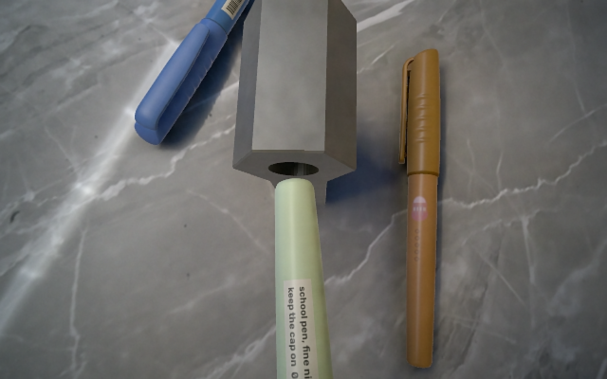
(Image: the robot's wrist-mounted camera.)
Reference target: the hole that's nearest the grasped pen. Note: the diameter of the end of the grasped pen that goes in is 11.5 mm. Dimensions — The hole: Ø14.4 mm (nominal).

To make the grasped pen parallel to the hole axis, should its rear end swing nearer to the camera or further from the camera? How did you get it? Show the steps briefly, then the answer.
If it were straight, the grasped pen would be seen about 77° from end-on
It's seen about 68° from end-on
Its rear end leans 77 - 68 = 9° nearer to the camera, so its leading end points further from the camera
Answer: Further

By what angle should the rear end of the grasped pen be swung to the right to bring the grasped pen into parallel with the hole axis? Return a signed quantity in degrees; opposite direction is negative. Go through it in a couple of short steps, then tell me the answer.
Leading end at (294, 182)
30 mm back along its center line: (301, 308)
If it were straight, that would be at (288, 308)
The difference has a component of 12.1 px to the right
At about 4.42 px/mm, that's 12.1 / 4.42 = 2.7 mm
Its rear end leans asin(2.7 / 30) = 5° that way, so its leading end points to the left
Answer: -5

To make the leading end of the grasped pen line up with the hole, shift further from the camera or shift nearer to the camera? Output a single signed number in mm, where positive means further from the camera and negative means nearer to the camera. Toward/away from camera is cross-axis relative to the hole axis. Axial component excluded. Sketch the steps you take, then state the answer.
Leading end at (294, 182), hole at (293, 169)
Gap along the axis ≈ 6.2 mm
Pushed straight in, it lands at (295, 159)
Its miss has a component of 10.4 px nearer to the camera
Scale that way ≈ 1.05 px/mm
Offset = 10.4 / 1.05 = 9.9 mm
Answer: 9.9

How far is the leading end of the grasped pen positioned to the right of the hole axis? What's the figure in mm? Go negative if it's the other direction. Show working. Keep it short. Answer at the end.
Leading end at (294, 182), hole at (293, 169)
Gap along the axis ≈ 6.2 mm
Pushed straight in, it lands at (295, 159)
Its miss has a component of 1.1 px to the right
Scale that way ≈ 3.74 px/mm
Offset = 1.1 / 3.74 = 0.3 mm
Answer: 0.3

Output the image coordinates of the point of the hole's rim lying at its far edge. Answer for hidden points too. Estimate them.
(293, 175)

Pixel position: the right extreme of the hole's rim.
(319, 170)

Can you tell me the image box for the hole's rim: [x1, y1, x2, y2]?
[268, 162, 319, 175]

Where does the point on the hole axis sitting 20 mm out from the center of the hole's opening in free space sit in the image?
(290, 241)
